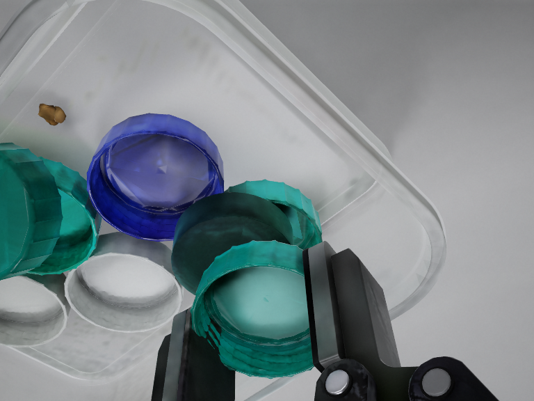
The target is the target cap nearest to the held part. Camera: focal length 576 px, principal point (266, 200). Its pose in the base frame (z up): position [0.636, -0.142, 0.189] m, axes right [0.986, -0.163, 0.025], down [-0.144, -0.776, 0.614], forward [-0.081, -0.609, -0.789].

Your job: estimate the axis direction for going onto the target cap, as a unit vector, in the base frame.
[0.00, 0.00, -1.00]

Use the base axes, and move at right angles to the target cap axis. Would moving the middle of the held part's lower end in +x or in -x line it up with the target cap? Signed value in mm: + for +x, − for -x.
-10.3

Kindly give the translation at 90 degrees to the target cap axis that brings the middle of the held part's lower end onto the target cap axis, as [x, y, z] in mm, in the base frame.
[-10.3, 1.7, 0.0]

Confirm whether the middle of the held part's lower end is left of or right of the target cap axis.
right

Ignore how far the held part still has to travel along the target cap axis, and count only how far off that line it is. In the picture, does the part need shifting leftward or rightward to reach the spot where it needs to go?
It needs shifting leftward.

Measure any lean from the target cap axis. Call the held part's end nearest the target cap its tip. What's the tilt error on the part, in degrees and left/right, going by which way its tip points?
6° right

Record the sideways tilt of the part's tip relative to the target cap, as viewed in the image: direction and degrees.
Right, 6°

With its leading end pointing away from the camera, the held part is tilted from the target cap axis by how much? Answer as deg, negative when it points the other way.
8

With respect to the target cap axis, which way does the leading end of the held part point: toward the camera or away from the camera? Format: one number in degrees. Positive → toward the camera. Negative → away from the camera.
-8

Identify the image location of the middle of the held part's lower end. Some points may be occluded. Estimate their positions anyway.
(269, 295)

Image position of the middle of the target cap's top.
(233, 263)

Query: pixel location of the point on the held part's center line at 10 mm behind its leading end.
(266, 319)

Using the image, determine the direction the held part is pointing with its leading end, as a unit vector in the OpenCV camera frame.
[0.08, -0.49, 0.87]

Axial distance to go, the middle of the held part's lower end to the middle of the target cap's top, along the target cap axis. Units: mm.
13.3 mm

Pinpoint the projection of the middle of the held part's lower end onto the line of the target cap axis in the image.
(232, 296)

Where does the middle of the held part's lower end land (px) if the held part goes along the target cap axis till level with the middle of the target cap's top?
(267, 263)
